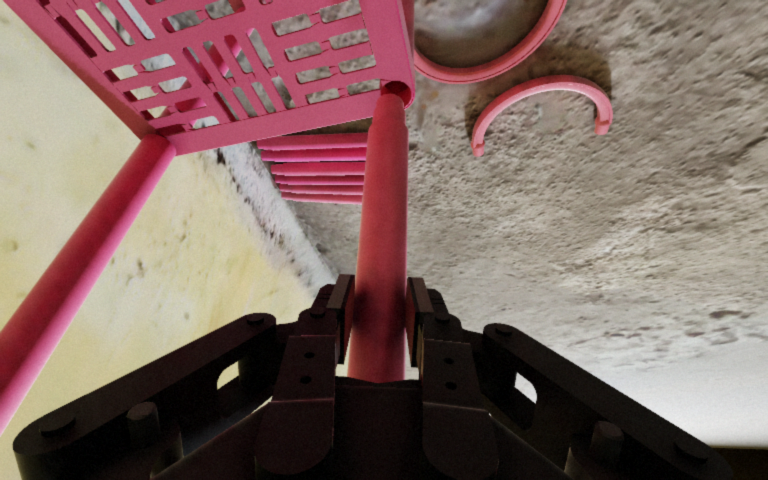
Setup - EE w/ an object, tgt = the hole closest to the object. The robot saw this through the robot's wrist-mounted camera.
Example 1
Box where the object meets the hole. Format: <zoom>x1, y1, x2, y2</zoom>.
<zoom>270, 70, 430, 230</zoom>
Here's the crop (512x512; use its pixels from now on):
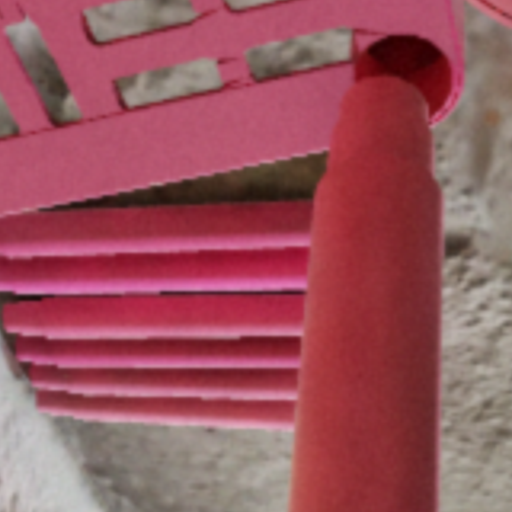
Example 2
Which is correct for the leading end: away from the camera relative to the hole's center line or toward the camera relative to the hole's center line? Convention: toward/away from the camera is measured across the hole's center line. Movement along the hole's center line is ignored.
Toward
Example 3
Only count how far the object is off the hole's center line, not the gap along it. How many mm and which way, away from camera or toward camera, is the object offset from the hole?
4.9 mm toward the camera.
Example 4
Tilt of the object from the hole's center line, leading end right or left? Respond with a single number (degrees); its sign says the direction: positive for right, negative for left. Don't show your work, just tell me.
-0.9
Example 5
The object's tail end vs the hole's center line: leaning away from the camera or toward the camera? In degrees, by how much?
8.5° away
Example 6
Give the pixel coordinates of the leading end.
(383,112)
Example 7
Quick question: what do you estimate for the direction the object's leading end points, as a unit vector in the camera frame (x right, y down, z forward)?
[0.04, -0.88, 0.47]
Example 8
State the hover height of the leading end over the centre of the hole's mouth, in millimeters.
20.1
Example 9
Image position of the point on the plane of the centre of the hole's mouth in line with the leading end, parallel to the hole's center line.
(387,58)
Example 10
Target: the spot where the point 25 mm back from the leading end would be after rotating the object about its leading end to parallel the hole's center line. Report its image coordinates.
(377,189)
